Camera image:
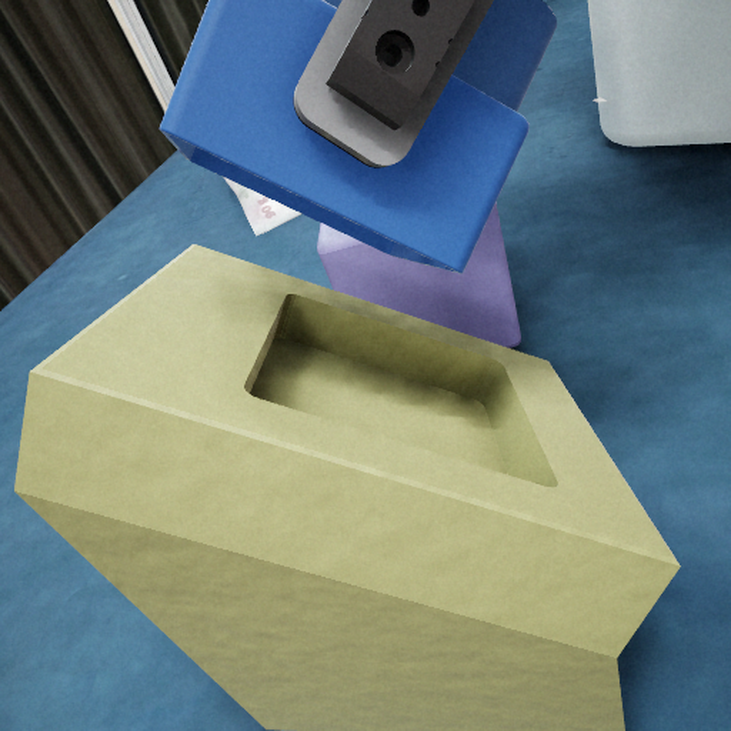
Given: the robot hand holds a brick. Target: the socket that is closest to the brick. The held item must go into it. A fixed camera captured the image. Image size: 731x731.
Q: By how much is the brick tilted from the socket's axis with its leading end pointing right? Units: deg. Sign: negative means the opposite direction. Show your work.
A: Leading end at (305, 209)
10 mm back along its center line: (322, 169)
If it were straight, that would be at (317, 167)
The difference has a component of 3.8 px right
At about 4.36 px/mm, that's 3.8 / 4.36 = 0.9 mm
Its tail end leans asin(0.9 / 10) = 5° that way, so its leading end points left
Answer: -5
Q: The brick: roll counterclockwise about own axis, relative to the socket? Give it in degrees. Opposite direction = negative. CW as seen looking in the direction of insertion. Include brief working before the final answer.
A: Across its leading end, its midline runs from (173, 147) to (422, 264)
Matched to the socket, that would run from (176, 149) to (426, 265)
So it's rolled about 8° counterclockwise
Answer: 8
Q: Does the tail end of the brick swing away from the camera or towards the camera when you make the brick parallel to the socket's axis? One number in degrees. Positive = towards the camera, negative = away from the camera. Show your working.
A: If it were straight, the brick would be seen about 79° from end-on
It's seen about 93° from end-on
Its tail end leans 93 - 79 = 14° away from the camera, so its leading end points towards the camera
Answer: 14
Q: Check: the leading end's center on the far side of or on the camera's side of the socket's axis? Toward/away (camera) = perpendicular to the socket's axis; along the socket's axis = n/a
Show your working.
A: Leading end at (305, 209), socket at (400, 373)
Gap along the axis ≈ 27.7 mm
Pushed straight in, it lands at (274, 314)
Its miss has a component of 14.4 px away from the camera
Scale that way ≈ 1.48 px/mm
Offset = 14.4 / 1.48 = 9.7 mm
Answer: far side
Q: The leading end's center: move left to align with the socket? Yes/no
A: no
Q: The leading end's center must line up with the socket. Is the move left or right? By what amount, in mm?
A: right, 34.2 mm
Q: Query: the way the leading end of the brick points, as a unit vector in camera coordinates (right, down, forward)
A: [-0.41, 0.90, 0.13]
